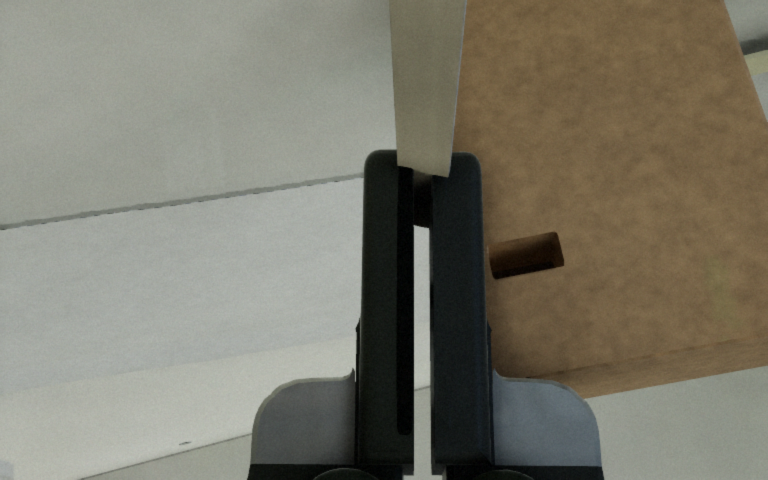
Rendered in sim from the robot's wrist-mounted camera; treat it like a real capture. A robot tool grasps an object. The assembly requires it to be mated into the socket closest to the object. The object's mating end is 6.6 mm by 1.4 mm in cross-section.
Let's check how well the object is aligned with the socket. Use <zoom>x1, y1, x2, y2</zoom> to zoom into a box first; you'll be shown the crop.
<zoom>190, 0, 620, 430</zoom>
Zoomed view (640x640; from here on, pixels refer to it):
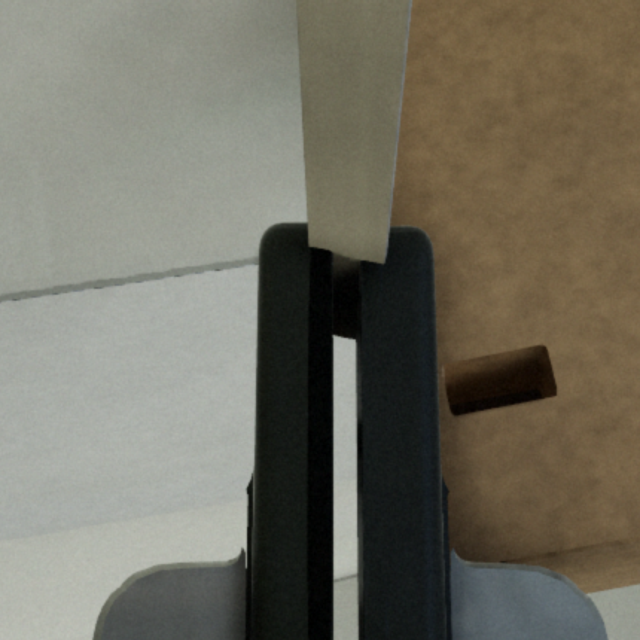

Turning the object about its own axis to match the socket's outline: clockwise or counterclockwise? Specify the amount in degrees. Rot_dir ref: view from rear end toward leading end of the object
Counterclockwise, 22°

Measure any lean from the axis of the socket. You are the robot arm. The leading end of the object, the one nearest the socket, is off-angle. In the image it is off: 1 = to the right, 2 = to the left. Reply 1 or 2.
2

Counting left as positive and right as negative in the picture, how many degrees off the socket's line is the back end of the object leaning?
-6°

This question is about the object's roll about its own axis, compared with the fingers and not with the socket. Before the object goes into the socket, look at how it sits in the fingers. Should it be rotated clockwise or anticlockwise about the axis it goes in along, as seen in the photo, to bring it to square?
It should be rotated anticlockwise.

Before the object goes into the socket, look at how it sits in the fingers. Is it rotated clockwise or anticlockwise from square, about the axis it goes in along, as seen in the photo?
It's rotated clockwise from square.

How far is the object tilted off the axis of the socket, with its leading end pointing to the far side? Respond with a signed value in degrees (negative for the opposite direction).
+1

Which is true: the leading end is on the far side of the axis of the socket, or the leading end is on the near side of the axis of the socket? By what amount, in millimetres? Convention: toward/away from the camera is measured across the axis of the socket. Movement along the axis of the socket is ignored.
Far side, 5.7 mm

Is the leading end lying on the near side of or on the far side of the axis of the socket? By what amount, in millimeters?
Far side, 5.7 mm

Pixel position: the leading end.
(345, 332)

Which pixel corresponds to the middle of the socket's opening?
(499, 380)

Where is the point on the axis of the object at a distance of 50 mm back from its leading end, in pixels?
(353, 64)

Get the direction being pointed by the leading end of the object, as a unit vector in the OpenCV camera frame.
[0.03, 0.32, 0.95]

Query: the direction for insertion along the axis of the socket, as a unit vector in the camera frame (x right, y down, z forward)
[0.15, 0.32, 0.94]

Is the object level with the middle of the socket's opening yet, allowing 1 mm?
No

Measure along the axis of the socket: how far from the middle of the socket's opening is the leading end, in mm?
4.9 mm

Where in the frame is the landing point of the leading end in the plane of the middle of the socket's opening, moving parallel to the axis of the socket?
(350, 348)

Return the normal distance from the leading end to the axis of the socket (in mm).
15.7 mm
